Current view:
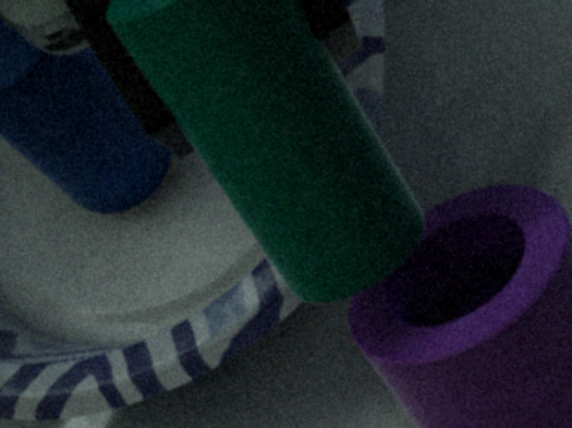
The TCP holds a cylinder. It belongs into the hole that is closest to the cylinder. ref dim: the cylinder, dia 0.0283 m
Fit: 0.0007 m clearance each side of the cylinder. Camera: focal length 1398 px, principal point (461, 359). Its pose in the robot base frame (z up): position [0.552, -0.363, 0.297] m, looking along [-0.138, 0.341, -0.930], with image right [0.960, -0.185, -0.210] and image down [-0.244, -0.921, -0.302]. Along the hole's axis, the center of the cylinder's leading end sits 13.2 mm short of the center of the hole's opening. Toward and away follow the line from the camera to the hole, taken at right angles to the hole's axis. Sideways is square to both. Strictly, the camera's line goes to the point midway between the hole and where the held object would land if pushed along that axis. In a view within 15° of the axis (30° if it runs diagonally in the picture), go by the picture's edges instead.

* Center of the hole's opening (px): (454, 268)
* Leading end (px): (359, 255)
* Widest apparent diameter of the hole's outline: 156 px
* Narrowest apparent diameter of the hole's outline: 88 px
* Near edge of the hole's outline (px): (481, 306)
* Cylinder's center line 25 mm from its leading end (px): (290, 146)
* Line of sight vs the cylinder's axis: 64 degrees
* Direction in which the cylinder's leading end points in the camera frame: [0.45, 0.72, 0.52]
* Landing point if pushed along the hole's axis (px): (393, 303)
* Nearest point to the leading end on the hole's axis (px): (421, 218)
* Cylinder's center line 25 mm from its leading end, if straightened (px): (288, 154)
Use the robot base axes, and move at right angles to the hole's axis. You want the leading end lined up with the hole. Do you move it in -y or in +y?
+y
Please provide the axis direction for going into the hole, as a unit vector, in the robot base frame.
[0.19, -0.48, -0.86]
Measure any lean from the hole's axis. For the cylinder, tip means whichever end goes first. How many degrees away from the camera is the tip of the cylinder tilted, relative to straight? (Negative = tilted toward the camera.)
-6°
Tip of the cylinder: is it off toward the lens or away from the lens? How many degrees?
Toward the lens, 6°
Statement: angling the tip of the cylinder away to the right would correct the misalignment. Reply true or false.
true
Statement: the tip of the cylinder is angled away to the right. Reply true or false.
false
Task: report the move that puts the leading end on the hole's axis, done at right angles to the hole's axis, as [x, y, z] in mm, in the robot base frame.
[12.9, 3.3, 1.0]
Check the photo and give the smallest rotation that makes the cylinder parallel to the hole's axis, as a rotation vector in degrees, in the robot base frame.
[6, 0, 1]
